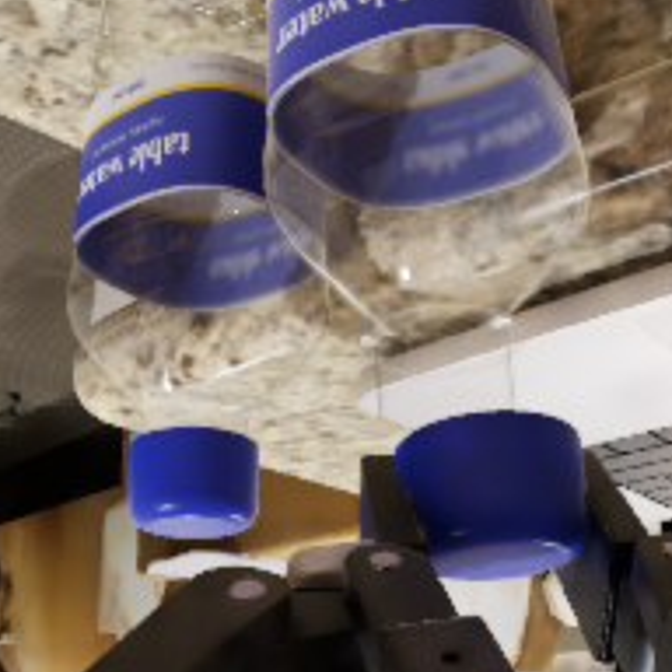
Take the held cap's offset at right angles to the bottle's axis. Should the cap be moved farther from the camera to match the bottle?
Yes
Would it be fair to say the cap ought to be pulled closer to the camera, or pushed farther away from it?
pushed
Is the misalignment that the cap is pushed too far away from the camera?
No
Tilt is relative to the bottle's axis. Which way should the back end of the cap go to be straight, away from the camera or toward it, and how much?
Away from the camera, 4 degrees.
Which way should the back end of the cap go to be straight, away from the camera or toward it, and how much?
Away from the camera, 4 degrees.
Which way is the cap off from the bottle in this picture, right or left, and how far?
Right, 6.7 mm
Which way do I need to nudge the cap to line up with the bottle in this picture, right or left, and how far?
Left, 6.7 mm
